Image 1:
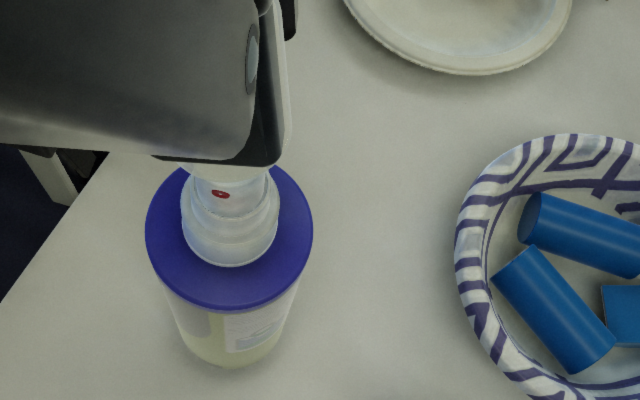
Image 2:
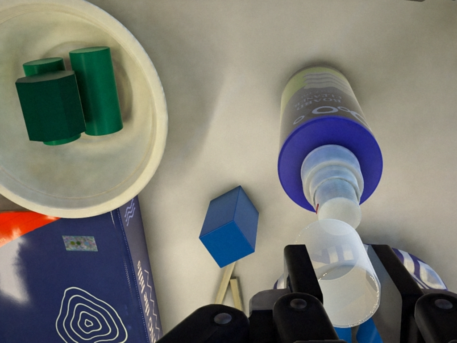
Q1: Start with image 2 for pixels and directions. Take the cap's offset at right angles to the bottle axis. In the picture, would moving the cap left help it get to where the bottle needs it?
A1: No

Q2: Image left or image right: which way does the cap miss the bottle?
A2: Image left

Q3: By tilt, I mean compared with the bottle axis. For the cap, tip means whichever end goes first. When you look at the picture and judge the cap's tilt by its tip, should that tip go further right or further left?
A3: The tip should go further right.

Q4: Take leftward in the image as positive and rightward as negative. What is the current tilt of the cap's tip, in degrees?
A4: 7°

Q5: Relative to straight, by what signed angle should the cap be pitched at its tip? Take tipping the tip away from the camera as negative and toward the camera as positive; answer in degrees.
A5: +5°
